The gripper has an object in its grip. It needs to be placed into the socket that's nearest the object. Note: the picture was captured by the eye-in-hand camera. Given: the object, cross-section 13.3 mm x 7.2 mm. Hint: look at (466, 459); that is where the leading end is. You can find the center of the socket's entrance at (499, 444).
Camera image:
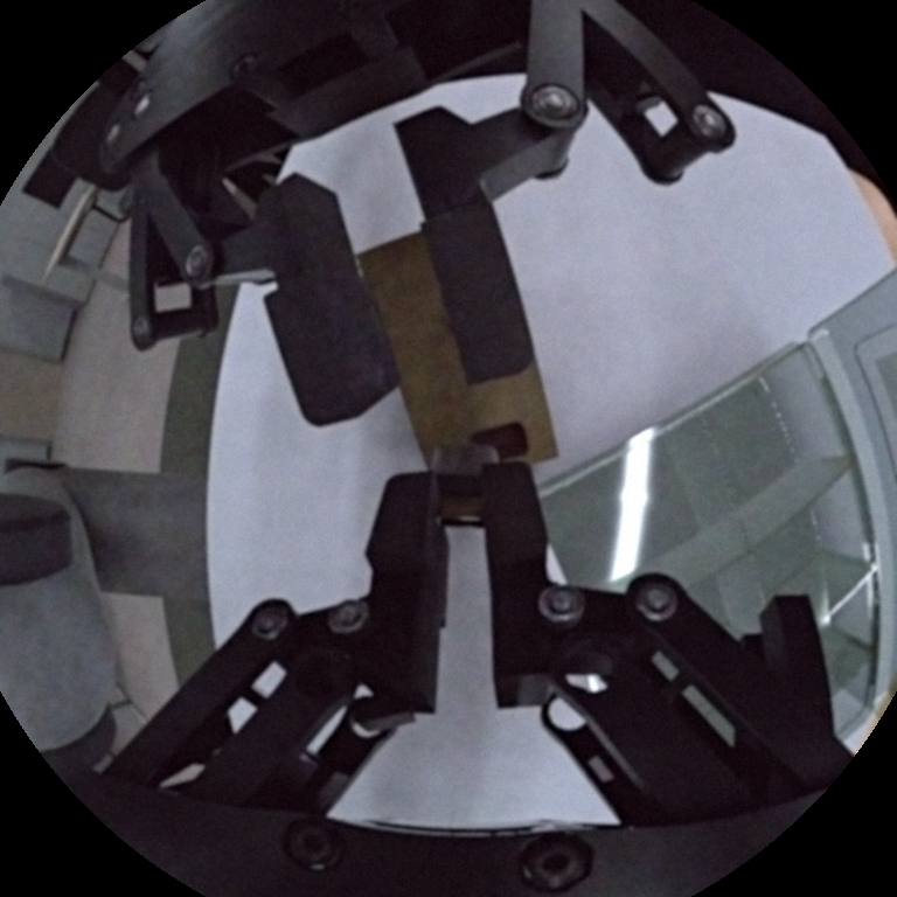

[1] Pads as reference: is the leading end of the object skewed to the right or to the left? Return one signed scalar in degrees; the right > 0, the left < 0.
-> 0.3
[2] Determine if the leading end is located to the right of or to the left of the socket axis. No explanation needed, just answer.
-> Left
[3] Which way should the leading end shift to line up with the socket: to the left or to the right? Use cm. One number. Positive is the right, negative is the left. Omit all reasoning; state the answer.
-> 0.90
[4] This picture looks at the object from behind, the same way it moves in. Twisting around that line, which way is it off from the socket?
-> Clockwise.
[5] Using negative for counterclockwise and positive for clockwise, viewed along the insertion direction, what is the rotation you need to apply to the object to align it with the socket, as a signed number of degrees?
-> -19.0°
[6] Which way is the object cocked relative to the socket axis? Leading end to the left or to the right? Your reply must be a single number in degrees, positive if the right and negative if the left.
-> -0.3
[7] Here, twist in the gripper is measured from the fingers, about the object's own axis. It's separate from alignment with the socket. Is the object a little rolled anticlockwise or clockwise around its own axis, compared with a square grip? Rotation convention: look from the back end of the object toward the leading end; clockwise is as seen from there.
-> Clockwise
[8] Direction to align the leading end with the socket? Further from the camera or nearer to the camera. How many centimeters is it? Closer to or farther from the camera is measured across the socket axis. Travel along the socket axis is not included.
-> 0.83 cm further
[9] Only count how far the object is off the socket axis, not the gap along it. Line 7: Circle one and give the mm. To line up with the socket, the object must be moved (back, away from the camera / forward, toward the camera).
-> Back, away from the camera, 8.3 mm
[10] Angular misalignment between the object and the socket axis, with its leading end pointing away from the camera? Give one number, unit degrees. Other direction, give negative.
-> -0.9
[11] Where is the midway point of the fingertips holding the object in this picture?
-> (463, 508)
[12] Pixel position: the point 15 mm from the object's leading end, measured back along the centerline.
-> (464, 490)
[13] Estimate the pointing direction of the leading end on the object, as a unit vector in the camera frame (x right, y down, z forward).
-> [0.07, -0.35, 0.94]
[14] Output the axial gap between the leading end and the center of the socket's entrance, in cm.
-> 3.32
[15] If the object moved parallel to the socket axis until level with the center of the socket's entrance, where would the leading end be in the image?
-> (469, 420)
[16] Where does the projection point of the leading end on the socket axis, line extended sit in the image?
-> (508, 490)
